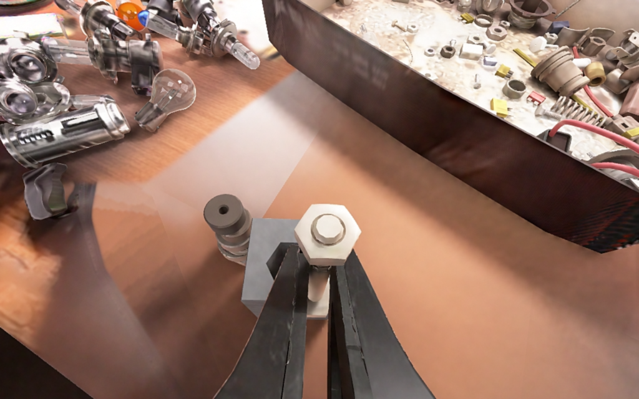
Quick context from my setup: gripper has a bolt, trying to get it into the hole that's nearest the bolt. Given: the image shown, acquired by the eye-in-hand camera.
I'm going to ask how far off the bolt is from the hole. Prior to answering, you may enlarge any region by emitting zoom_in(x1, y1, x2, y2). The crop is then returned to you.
zoom_in(210, 209, 400, 399)
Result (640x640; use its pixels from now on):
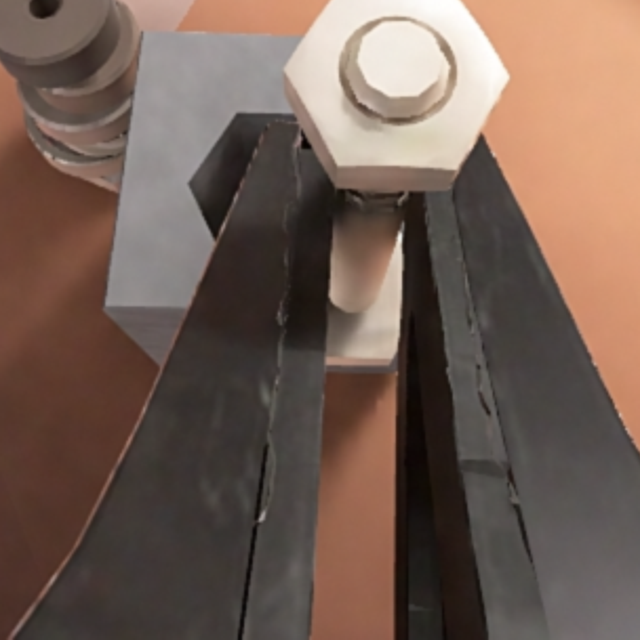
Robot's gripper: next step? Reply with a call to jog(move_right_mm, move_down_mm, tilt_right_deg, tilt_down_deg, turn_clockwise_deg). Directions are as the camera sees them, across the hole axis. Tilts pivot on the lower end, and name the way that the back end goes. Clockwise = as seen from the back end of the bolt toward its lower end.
jog(-9.3, -12.9, 0, 0, 0)
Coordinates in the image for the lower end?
(351, 296)
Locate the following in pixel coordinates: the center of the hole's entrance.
(274, 185)
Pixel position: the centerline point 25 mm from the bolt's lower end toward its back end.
(362, 241)
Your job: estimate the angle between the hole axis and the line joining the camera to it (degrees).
17
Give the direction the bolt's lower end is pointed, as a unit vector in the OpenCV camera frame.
[-0.06, 0.49, 0.87]
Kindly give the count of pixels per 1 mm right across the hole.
8.4
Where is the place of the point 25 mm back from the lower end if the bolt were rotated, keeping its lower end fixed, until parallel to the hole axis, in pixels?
(360, 242)
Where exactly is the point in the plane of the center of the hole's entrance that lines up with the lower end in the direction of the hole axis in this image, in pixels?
(351, 297)
